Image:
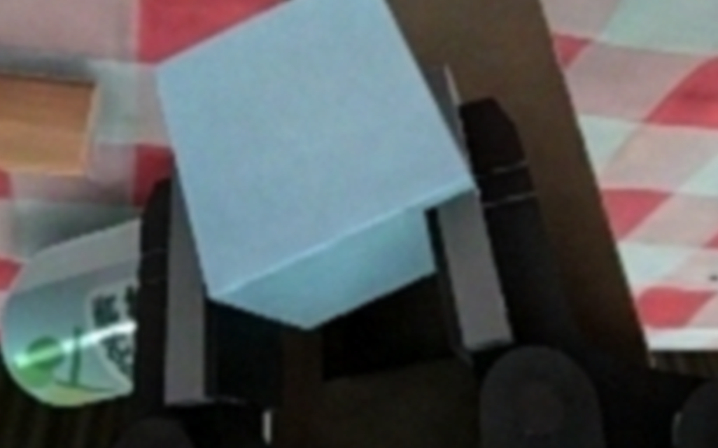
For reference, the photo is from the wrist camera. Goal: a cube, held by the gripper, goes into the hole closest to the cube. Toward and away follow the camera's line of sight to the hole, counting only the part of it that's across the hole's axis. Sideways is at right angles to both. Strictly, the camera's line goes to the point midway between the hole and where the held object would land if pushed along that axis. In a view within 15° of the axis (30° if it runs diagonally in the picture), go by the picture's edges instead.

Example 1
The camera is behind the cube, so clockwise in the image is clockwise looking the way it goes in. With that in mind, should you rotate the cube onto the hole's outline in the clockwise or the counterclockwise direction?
Rotate it in the clockwise direction.
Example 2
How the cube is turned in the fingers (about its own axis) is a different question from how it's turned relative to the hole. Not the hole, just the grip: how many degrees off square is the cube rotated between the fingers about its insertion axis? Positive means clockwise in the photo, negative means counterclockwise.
-13°
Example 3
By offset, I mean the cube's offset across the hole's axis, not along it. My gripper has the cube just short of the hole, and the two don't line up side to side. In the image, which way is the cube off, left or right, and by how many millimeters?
Left, 2 mm
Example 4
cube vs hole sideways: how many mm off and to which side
2 mm, left
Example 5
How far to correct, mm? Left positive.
-2 mm
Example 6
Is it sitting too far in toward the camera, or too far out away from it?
Too far out away from it
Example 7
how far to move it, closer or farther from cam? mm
closer, 10 mm
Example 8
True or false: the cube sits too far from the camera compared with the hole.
True
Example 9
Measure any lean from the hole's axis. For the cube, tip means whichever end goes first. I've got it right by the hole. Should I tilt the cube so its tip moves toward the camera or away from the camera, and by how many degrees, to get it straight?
Tip toward the camera, 14°
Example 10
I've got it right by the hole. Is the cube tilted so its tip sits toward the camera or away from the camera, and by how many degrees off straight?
Tip away from the camera, 14°
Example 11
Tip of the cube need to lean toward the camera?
Yes
